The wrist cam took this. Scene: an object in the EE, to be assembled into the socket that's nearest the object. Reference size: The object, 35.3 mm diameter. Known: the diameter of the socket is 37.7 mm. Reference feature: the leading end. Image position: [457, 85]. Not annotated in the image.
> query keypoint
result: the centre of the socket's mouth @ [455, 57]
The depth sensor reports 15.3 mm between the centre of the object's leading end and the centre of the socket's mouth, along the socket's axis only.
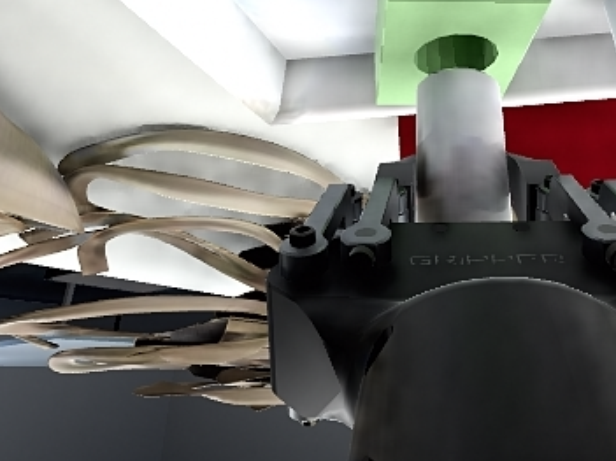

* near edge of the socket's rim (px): [453, 34]
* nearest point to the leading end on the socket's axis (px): [459, 87]
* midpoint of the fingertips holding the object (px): [460, 158]
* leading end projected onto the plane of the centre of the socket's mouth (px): [454, 55]
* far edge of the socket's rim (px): [458, 77]
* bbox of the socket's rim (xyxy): [413, 34, 498, 77]
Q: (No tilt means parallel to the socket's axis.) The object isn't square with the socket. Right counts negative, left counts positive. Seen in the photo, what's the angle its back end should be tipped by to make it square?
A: -3.2°
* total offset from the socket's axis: 2.0 mm
